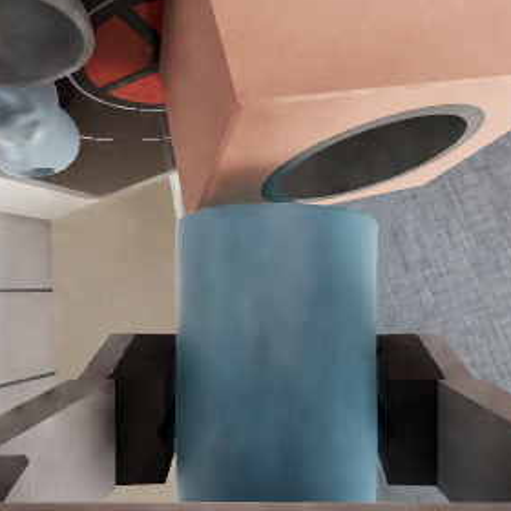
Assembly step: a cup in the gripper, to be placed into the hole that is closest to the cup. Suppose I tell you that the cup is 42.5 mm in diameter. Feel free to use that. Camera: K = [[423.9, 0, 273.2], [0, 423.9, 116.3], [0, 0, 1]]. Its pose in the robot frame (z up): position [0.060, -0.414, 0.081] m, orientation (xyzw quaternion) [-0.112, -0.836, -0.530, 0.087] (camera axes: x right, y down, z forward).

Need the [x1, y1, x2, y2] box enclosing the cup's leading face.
[176, 202, 376, 242]
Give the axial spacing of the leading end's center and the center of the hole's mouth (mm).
7.7 mm
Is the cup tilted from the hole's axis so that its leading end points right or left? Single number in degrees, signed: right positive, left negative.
+15
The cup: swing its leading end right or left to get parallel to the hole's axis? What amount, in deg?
Left, 15°
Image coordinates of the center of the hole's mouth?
(370, 162)
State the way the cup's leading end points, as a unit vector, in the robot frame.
[-0.27, 0.02, -0.96]
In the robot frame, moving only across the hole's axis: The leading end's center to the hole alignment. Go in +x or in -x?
-x
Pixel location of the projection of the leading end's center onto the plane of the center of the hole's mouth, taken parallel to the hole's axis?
(267, 193)
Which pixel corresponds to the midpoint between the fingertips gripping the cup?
(275, 363)
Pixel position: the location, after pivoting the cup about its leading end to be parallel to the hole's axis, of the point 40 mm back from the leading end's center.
(336, 447)
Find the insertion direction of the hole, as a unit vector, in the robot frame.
[0.00, 0.00, -1.00]
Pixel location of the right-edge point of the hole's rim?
(464, 132)
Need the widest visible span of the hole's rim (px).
200 px
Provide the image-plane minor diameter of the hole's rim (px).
53 px
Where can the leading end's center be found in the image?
(276, 226)
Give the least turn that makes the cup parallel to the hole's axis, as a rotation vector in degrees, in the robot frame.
[-1, -15, 0]
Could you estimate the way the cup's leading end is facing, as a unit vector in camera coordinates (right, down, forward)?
[0.00, -0.90, 0.43]
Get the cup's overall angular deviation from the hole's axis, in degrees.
15°
